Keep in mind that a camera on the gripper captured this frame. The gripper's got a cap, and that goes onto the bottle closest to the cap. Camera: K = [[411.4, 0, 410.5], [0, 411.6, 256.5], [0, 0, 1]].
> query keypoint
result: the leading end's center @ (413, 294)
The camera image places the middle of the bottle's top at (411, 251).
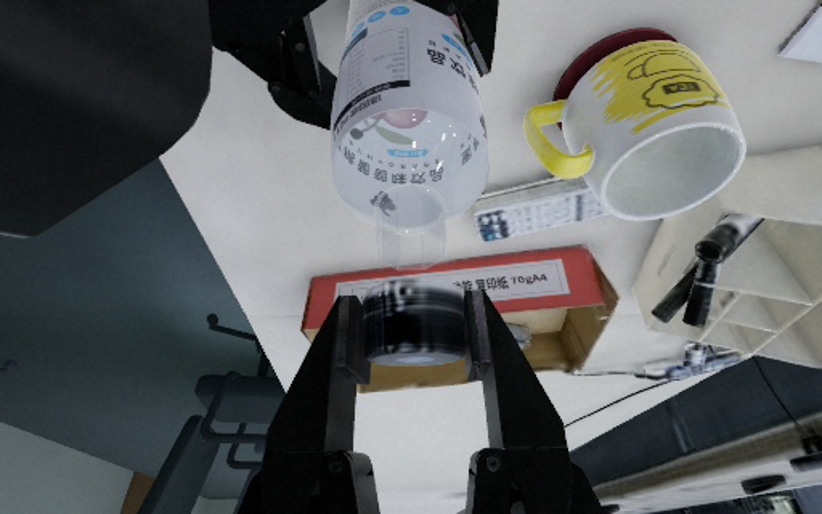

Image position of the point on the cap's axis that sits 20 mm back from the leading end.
(414, 359)

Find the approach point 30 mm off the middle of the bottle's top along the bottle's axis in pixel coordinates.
(413, 329)

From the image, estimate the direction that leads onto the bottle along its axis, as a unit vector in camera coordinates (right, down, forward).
[-0.02, -0.81, 0.59]

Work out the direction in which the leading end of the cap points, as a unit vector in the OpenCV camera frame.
[-0.02, -0.93, 0.38]

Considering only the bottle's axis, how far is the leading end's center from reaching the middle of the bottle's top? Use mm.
19.9 mm

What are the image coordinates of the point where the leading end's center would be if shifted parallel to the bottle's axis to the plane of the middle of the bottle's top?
(411, 244)

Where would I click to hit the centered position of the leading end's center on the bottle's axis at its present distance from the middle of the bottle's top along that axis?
(412, 300)

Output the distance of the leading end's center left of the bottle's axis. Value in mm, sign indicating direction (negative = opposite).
-0.2

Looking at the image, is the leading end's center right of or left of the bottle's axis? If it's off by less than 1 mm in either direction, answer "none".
none

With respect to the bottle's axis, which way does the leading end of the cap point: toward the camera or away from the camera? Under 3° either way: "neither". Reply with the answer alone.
Toward

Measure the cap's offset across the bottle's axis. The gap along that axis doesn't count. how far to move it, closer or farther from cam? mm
farther, 3.9 mm

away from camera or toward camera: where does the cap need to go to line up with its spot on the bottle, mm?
away from camera, 3.9 mm

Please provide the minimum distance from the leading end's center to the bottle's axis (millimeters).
3.9 mm

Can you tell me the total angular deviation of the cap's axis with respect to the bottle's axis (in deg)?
14°
